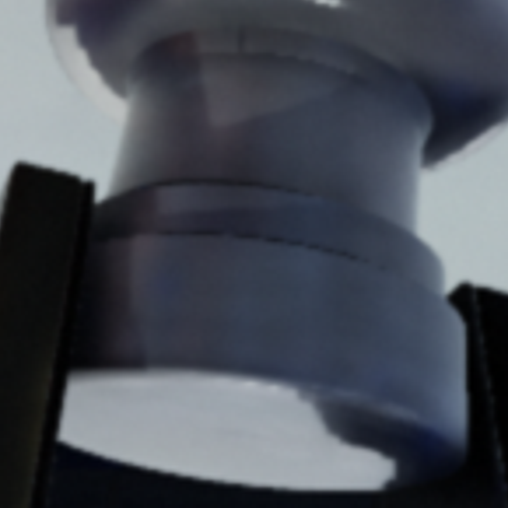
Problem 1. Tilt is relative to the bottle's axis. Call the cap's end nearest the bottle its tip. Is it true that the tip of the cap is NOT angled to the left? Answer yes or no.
no

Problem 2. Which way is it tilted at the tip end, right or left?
left

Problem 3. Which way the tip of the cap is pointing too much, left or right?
It points too much to the left.

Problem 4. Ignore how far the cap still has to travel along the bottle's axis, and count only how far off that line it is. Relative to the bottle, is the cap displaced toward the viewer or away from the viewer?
Toward the viewer

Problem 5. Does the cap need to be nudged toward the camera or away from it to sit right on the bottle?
Away from it

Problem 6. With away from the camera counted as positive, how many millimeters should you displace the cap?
2.6 mm
